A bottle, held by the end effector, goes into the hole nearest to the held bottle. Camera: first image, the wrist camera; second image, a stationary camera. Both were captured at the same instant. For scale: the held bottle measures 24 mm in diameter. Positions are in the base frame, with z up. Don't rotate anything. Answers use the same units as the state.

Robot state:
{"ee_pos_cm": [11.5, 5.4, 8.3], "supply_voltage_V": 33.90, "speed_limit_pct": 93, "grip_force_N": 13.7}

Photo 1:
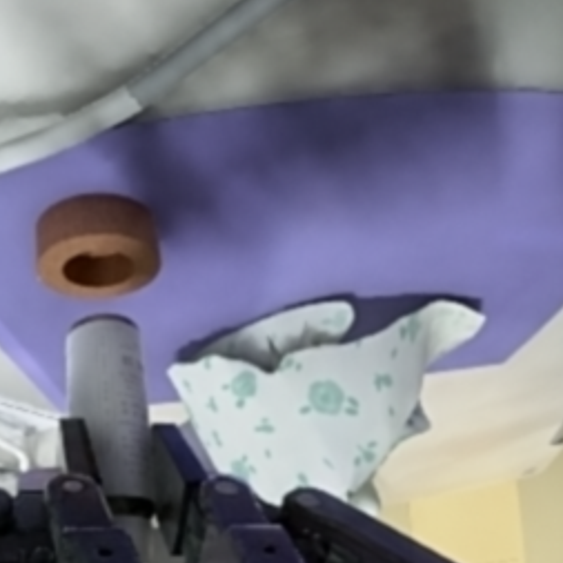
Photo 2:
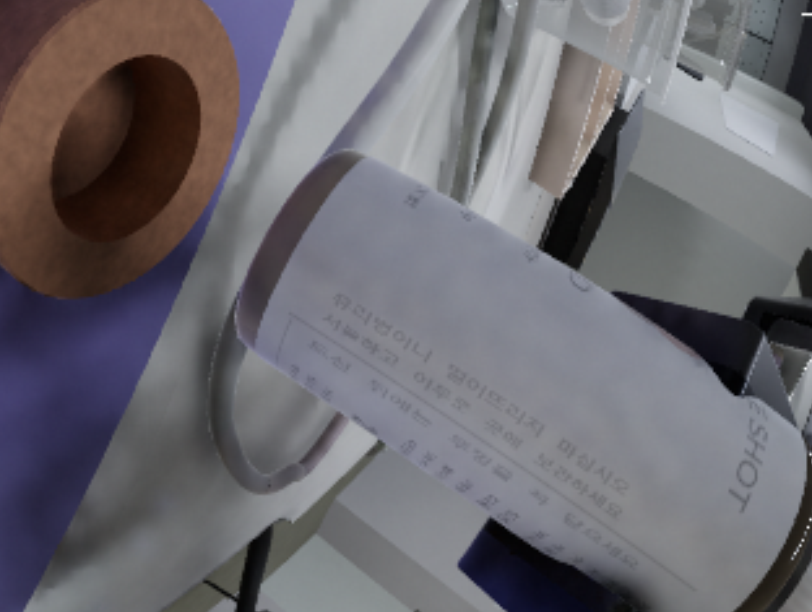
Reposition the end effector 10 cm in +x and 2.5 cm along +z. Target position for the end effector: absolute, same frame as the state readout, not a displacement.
[21.5, 5.4, 10.8]
